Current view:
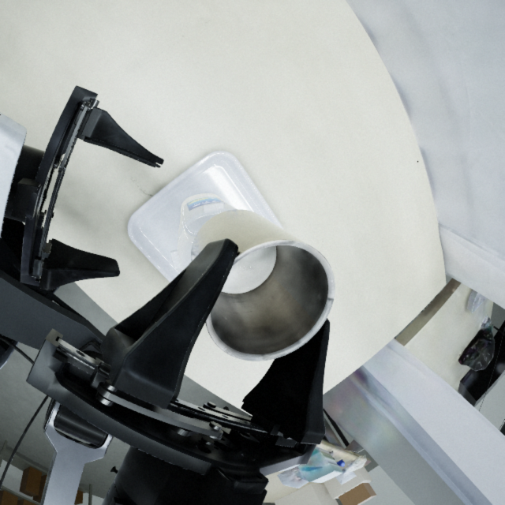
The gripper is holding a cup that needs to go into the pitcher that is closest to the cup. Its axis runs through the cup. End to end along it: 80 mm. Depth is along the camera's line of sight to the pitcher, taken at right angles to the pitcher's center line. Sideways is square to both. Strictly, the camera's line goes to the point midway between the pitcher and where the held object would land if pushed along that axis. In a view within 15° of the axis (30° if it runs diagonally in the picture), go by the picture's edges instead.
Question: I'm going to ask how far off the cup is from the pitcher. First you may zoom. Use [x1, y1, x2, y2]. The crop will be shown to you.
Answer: [100, 120, 290, 310]
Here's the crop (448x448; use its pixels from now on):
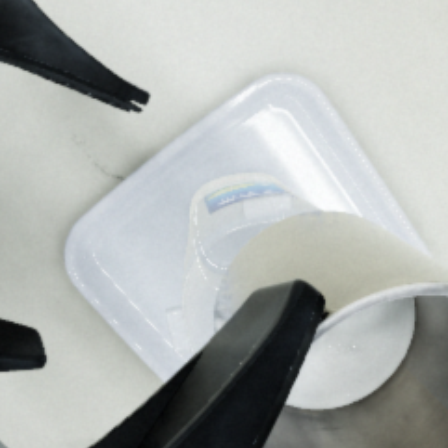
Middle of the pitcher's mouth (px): (288, 316)
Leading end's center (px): (321, 316)
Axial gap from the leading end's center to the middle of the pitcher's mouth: 29.4 mm
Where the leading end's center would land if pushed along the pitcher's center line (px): (303, 288)
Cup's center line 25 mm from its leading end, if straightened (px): (340, 346)
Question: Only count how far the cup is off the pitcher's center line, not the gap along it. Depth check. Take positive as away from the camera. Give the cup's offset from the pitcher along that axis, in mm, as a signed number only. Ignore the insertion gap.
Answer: -6.9
